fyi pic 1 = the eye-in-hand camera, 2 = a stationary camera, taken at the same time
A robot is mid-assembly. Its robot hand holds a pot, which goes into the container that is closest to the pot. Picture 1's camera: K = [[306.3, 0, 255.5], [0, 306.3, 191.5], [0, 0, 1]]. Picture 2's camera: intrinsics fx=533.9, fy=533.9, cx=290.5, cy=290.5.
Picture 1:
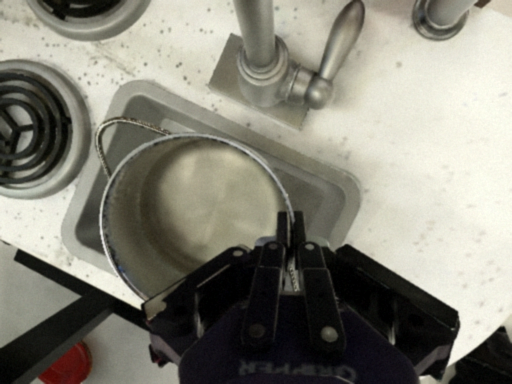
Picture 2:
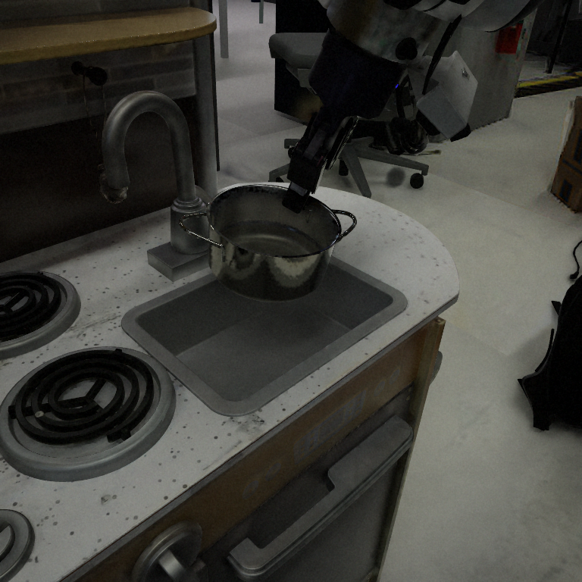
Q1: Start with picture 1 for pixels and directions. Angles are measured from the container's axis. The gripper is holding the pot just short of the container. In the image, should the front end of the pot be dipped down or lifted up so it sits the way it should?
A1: down
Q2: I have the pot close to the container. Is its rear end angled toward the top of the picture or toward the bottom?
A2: Bottom
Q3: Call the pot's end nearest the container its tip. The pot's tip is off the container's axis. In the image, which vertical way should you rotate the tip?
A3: Down
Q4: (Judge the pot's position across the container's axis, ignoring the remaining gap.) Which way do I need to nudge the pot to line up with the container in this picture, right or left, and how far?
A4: Left, 18 mm
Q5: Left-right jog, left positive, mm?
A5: 18 mm
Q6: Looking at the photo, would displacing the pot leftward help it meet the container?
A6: Yes
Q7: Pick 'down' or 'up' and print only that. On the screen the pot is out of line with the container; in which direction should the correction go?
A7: down
